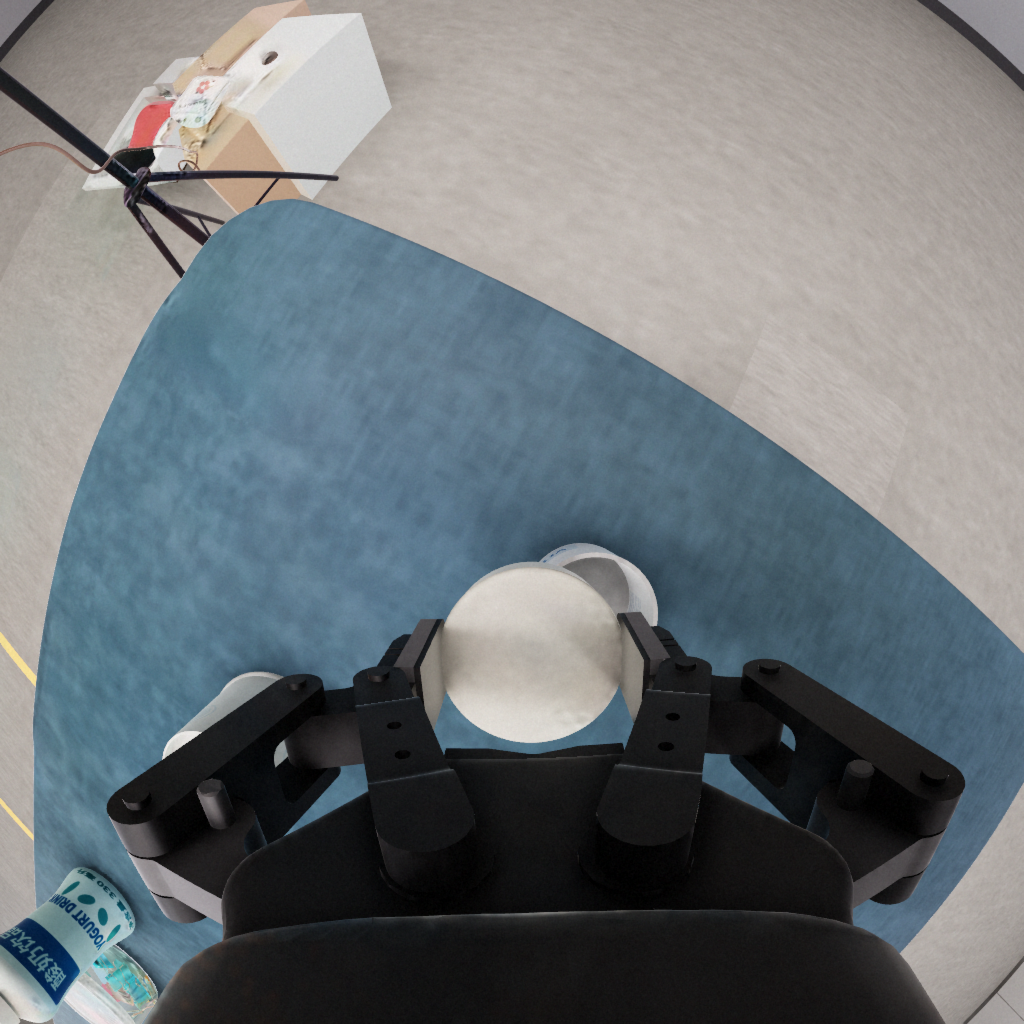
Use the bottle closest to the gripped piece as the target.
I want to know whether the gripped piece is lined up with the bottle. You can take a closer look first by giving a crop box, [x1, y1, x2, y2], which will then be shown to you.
[360, 390, 800, 830]
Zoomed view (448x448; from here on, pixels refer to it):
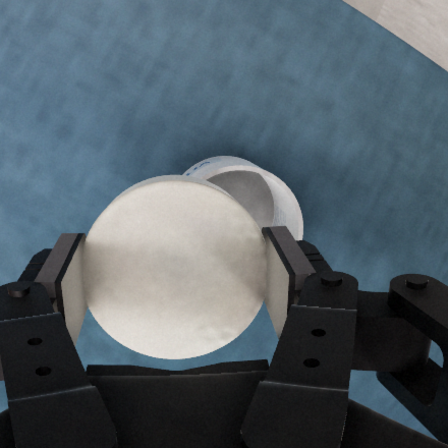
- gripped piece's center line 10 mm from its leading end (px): [174, 266]
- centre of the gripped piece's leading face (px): [174, 257]
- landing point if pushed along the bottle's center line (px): [172, 241]
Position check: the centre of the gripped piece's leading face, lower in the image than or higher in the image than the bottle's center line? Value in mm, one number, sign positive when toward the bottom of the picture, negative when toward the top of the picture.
3
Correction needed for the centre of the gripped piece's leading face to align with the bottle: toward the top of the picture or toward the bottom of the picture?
up
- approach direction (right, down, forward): [0.01, -0.01, 1.00]
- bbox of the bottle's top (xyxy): [171, 165, 303, 295]
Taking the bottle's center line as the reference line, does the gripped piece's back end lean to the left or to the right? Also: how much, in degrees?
1° left
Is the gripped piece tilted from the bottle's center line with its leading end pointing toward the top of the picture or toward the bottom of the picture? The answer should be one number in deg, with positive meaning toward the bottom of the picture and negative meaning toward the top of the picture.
-1
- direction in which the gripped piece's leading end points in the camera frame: [0.03, -0.03, 1.00]
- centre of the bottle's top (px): [238, 232]
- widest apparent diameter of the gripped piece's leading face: 166 px
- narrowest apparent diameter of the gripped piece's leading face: 157 px
